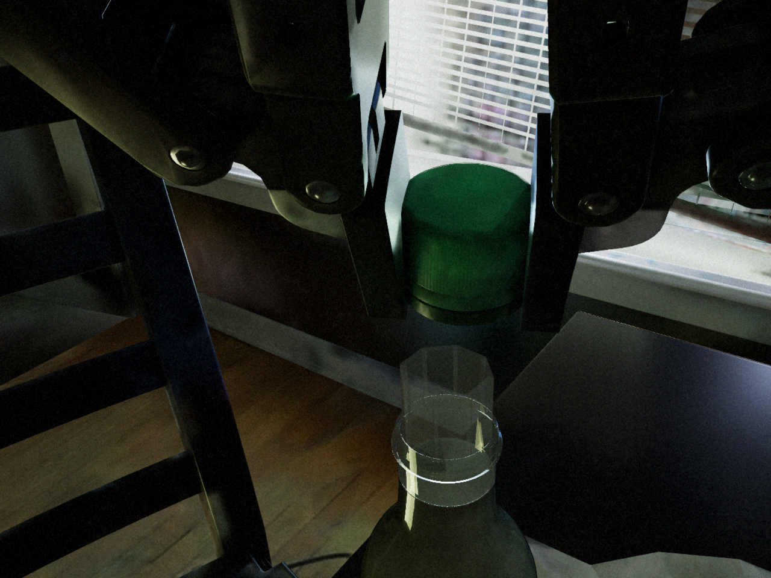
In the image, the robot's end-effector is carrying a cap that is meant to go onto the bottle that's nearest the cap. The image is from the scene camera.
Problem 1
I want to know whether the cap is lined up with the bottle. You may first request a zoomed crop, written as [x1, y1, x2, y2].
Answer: [280, 160, 640, 520]
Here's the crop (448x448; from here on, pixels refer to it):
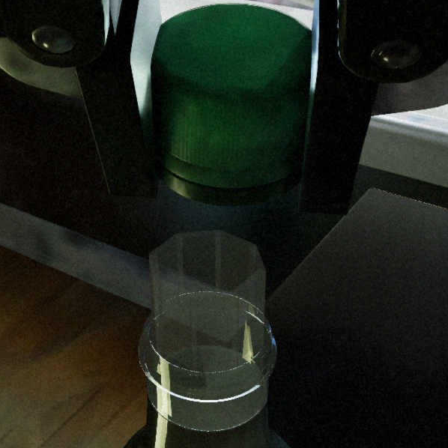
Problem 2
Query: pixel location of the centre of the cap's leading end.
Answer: (229, 153)
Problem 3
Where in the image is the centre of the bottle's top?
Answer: (206, 262)
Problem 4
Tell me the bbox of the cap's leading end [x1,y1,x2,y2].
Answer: [150, 106, 309, 207]
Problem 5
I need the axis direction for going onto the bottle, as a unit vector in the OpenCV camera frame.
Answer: [0.05, 0.87, 0.48]
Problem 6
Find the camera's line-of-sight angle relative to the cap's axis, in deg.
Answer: 50°
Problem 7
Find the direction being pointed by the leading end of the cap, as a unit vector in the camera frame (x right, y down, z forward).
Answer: [0.05, 0.76, 0.64]
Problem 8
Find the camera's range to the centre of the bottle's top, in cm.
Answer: 14.7 cm
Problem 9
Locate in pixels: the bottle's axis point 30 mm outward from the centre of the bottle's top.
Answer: (204, 108)
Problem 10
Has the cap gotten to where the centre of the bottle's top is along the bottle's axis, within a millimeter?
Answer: No
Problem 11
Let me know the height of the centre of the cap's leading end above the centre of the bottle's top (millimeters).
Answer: 22.9 mm
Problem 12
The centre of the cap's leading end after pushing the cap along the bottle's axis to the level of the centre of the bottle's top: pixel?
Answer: (228, 269)
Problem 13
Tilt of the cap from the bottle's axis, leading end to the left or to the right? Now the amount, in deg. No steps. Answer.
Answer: Left, 1°
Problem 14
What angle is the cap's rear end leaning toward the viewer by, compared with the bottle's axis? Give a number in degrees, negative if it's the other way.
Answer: 11
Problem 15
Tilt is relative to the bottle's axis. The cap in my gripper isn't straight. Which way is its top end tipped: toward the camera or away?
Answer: Toward the camera.
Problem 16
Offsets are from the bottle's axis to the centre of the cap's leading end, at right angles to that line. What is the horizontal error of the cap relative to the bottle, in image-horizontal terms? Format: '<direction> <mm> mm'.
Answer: right 3.9 mm
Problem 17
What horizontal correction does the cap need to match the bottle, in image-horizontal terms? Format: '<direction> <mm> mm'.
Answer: left 3.9 mm
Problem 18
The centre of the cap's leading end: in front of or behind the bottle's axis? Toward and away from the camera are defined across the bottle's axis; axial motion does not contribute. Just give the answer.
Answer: In front
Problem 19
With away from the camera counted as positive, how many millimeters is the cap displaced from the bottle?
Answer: -1.9 mm
